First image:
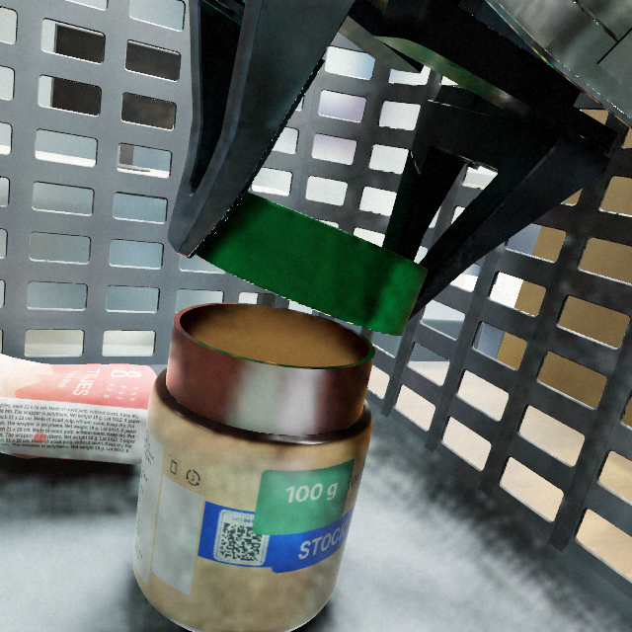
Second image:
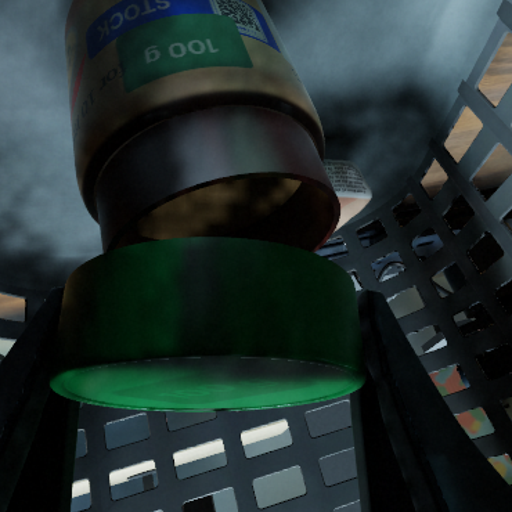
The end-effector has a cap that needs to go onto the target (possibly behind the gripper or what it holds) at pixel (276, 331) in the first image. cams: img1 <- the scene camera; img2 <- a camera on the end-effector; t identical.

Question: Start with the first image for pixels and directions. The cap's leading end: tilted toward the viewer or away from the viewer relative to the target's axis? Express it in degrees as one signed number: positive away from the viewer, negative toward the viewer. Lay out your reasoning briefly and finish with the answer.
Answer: If it were straight, the cap would be seen about 78° from end-on
It's seen about 85° from end-on
Its rear end leans 85 - 78 = 7° away from the viewer, so its leading end points toward the viewer
Answer: -7
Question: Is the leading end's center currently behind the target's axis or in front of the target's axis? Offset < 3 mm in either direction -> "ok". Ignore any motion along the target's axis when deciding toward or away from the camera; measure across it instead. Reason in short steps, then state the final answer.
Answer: The first image: leading end at [297, 290], target at [276, 331]
The second image: leading end at [214, 303], target at [228, 248]
Let g be the gap along the axis, d the offset away from the first image's camera, and s the offset to the right in the first image
s ≈ 4.2 mm
In the first image it looks 13.0 mm out along the axis: 0.96 g + 0.28 d = 13.0
In the second image it looks -6.9 mm across the axis (right is positive): -0.56 d - 0.83 s = -6.9
Solving: g = 11.8 mm, d = 6.1 mm
Answer: Behind
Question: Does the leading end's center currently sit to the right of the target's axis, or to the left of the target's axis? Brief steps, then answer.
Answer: Leading end at [297, 290], target at [276, 331]
Gap along the axis ≈ 11.8 mm
Pushed straight on, it lands at [290, 328]
Its miss has a component of 14.0 px to the right
Scale that way ≈ 3.36 px/mm
Offset = 14.0 / 3.36 = 4.2 mm
Answer: Right
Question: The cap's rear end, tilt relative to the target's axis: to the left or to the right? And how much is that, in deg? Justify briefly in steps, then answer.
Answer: Leading end at [297, 290]
20 mm back along its center line: [323, 227]
If it were straight, that would be at [309, 224]
The difference has a component of 14.4 px to the right
At about 3.42 px/mm, that's 14.4 / 3.42 = 4.2 mm
Its rear end leans asin(4.2 / 20) = 12° that way, so its leading end points to the left
Answer: Right, 12°
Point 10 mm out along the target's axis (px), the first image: [281, 298]
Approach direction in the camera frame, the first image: [-0.18, 0.95, 0.25]
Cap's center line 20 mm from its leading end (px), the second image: [212, 389]
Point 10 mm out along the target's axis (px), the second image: [238, 284]
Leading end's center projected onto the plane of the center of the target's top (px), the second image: [203, 260]
